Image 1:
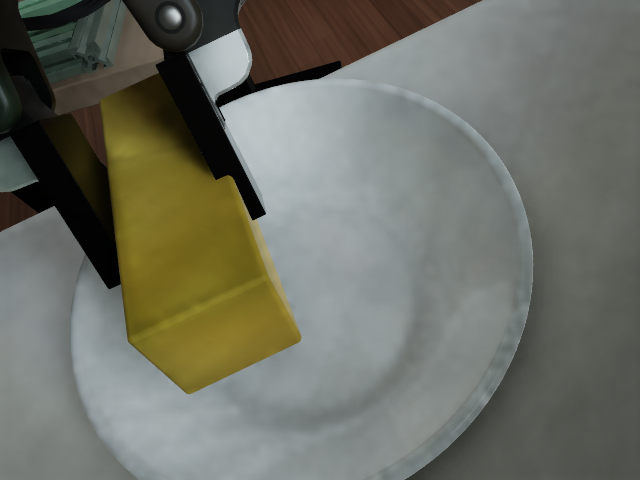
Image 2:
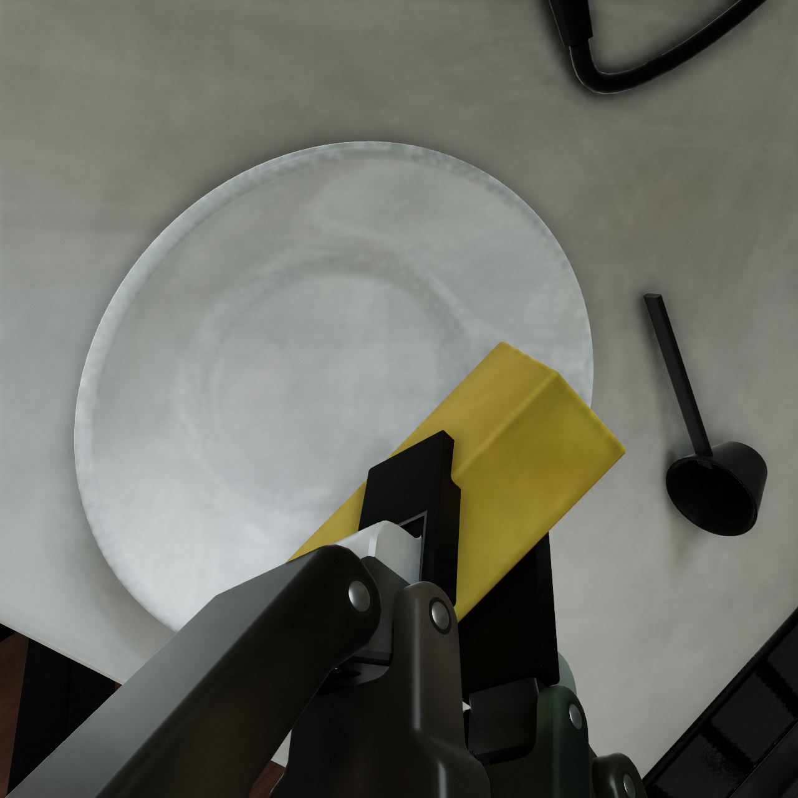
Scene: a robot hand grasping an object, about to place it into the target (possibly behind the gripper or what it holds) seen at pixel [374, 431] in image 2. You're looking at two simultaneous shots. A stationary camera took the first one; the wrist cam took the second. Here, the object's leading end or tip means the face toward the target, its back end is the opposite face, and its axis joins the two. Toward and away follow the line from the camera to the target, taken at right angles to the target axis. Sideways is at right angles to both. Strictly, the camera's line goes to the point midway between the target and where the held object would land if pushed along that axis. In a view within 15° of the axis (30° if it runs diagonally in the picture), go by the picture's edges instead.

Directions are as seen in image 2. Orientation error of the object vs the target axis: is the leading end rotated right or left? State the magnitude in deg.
right, 4°
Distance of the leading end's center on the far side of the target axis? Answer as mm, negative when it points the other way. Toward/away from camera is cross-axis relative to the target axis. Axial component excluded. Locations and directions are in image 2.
14.7
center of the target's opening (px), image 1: [277, 251]
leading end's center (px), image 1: [208, 238]
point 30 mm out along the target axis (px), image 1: [234, 189]
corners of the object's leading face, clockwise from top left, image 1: [143, 165], [223, 129], [304, 343], [187, 397]
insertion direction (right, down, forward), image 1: [0.27, 0.51, 0.81]
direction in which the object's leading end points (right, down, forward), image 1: [0.25, 0.58, 0.78]
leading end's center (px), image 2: [415, 498]
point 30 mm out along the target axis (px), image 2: [423, 481]
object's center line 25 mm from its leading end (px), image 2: [455, 553]
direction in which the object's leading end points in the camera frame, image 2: [-0.31, -0.33, 0.89]
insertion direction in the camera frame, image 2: [-0.38, -0.31, 0.87]
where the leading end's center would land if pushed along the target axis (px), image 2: [396, 477]
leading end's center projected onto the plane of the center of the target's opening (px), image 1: [228, 260]
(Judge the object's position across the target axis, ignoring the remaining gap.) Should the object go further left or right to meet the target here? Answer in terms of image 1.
right
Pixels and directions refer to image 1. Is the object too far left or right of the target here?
left
